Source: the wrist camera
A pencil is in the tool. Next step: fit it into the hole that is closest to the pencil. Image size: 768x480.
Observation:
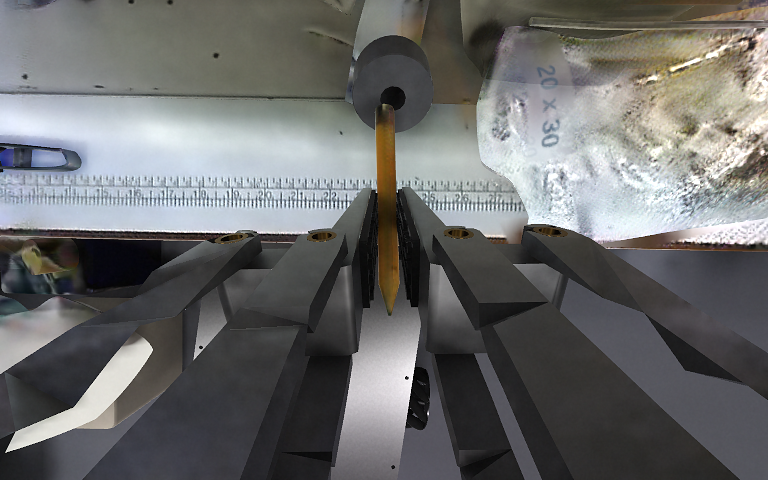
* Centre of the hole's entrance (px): [392, 99]
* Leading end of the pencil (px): [384, 109]
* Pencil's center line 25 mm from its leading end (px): [385, 146]
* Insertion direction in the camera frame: [-0.02, -0.87, 0.49]
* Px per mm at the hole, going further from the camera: 1.6
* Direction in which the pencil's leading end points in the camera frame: [-0.02, -0.97, 0.23]
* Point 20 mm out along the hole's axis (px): [394, 120]
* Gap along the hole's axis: 8.7 mm
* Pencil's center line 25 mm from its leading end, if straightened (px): [385, 137]
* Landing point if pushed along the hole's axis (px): [384, 100]
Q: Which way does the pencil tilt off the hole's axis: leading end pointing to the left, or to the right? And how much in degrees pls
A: Right, 1.1°
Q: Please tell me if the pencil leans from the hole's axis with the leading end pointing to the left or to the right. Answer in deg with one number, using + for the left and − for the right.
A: -1.1
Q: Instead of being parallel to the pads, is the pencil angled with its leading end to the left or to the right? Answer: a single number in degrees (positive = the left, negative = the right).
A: 0.2
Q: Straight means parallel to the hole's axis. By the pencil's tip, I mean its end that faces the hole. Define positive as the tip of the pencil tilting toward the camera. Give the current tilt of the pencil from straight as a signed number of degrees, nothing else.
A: 15.5
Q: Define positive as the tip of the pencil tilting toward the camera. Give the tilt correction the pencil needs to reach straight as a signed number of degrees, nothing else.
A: -15.5
